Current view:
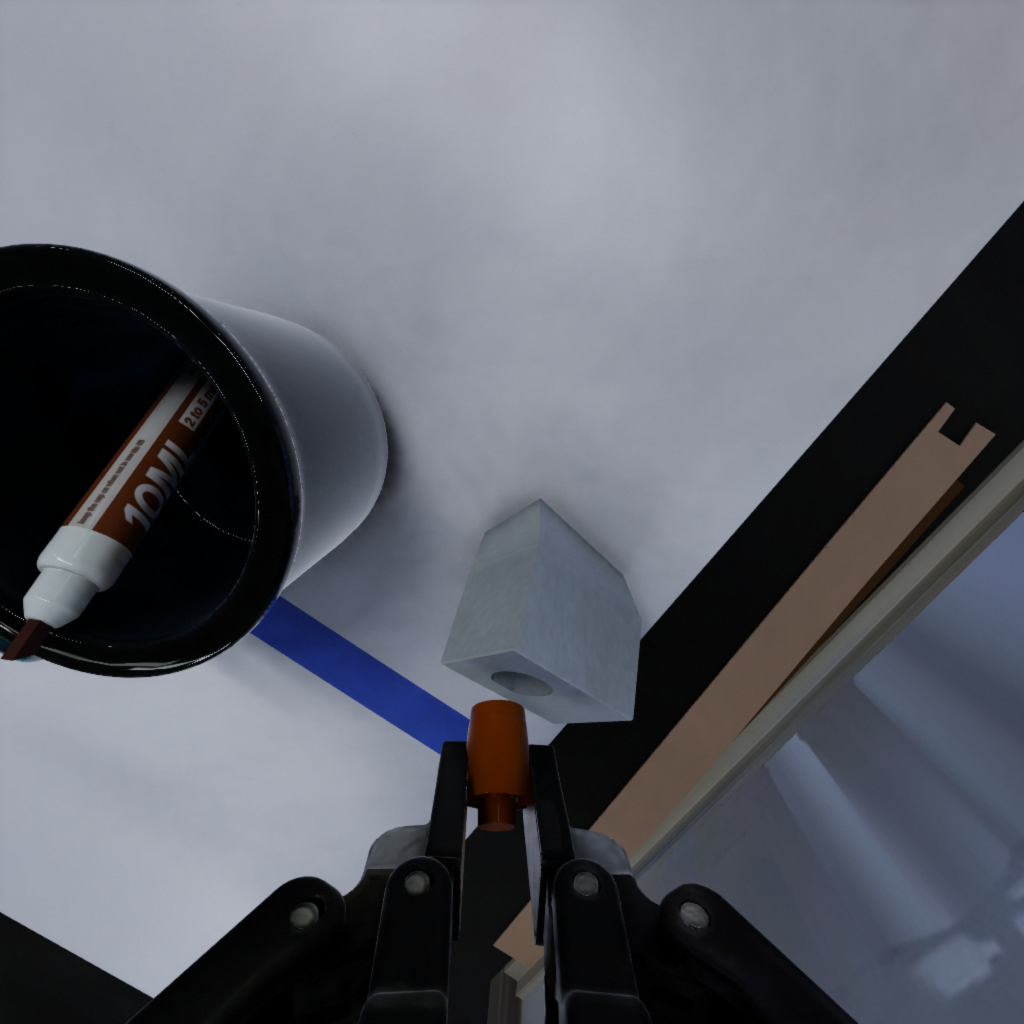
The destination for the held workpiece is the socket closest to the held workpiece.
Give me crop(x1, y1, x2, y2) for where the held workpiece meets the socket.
crop(310, 580, 600, 870)
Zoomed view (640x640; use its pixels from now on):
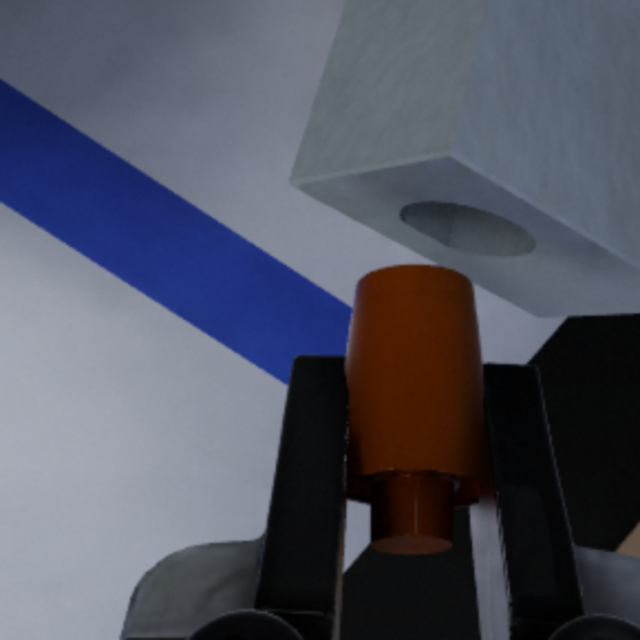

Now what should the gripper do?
Swing the held workpiece's rear end 13° left and 7° away from the camera, pivoting on its leading end. Move the held workpiece 4.9 mm right and 4.4 mm away from the camera. Then push it straight in.

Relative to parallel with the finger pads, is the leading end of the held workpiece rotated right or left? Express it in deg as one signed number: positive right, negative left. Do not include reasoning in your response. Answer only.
-1
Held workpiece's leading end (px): (414, 287)
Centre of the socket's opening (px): (467, 230)
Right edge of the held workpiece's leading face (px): (474, 289)
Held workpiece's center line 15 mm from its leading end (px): (413, 415)
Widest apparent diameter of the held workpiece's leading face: 120 px
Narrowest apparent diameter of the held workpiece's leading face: 47 px
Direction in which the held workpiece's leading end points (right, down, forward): [-0.01, -0.74, 0.67]
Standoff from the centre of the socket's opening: 10.0 mm
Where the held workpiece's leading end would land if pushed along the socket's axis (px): (433, 210)
